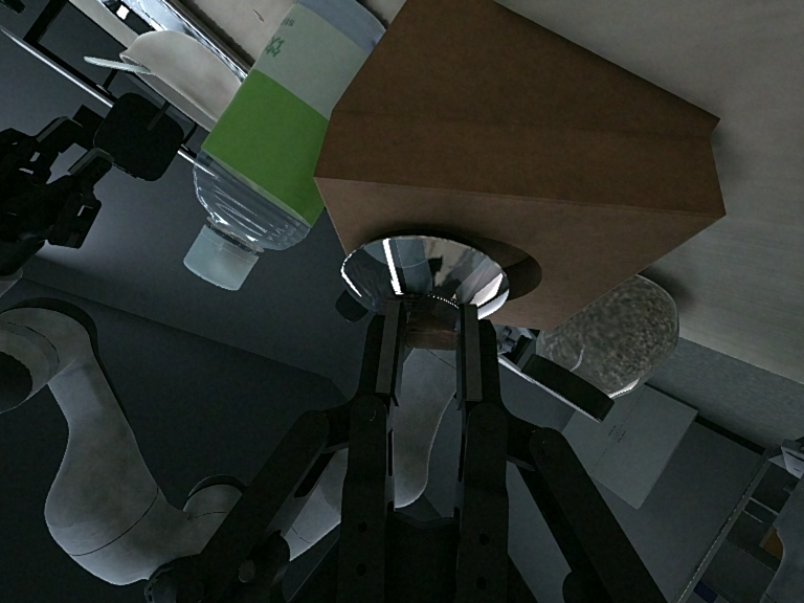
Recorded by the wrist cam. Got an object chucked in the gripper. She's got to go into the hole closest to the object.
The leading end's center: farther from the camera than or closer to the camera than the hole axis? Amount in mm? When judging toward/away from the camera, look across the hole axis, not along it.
9 mm closer
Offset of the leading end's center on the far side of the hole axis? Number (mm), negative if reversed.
-9
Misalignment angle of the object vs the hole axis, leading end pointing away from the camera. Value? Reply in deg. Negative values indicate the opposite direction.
+8.4
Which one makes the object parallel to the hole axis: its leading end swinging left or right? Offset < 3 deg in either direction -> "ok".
ok
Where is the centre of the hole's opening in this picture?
x=457, y=277
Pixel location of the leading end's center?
x=424, y=277
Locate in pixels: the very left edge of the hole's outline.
x=380, y=269
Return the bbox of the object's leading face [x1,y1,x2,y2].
[352, 228, 499, 310]
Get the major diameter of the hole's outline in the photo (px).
163
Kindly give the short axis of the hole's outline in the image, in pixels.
69
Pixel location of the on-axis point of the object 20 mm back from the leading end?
x=420, y=313
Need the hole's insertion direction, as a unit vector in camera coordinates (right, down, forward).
[0.14, -0.93, 0.33]
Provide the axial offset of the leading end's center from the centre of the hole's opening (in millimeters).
6
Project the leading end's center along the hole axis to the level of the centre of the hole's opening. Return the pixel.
x=425, y=266
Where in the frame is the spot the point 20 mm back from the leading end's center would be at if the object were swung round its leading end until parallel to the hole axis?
x=419, y=315
